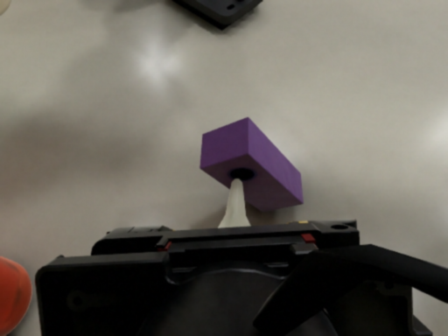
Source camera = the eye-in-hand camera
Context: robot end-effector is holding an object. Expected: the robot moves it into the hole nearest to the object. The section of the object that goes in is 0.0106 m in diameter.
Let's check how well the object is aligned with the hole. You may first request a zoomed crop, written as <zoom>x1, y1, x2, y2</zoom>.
<zoom>180, 150, 280, 250</zoom>
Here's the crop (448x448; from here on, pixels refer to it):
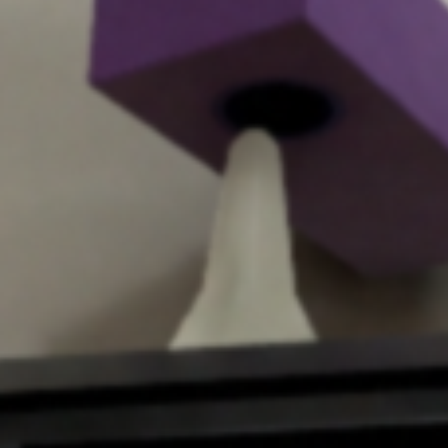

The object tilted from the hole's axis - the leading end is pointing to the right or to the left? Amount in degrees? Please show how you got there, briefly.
Leading end at (255, 132)
20 mm back along its center line: (250, 276)
If it were straight, that would be at (253, 269)
The difference has a component of 3.4 px to the left
At about 7.73 px/mm, that's 3.4 / 7.73 = 0.4 mm
Its rear end leans asin(0.4 / 20) = 1° that way, so its leading end points to the right
Final answer: right, 1 degree

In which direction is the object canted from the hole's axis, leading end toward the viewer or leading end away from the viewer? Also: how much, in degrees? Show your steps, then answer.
If it were straight, the object would be seen about 63° from end-on
It's seen about 70° from end-on
Its rear end leans 70 - 63 = 7° away from the viewer, so its leading end points toward the viewer
Final answer: toward, 7 degrees
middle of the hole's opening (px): (278, 110)
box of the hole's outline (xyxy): [222, 83, 333, 135]
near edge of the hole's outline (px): (278, 83)
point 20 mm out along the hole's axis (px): (277, 244)
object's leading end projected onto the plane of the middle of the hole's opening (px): (255, 109)
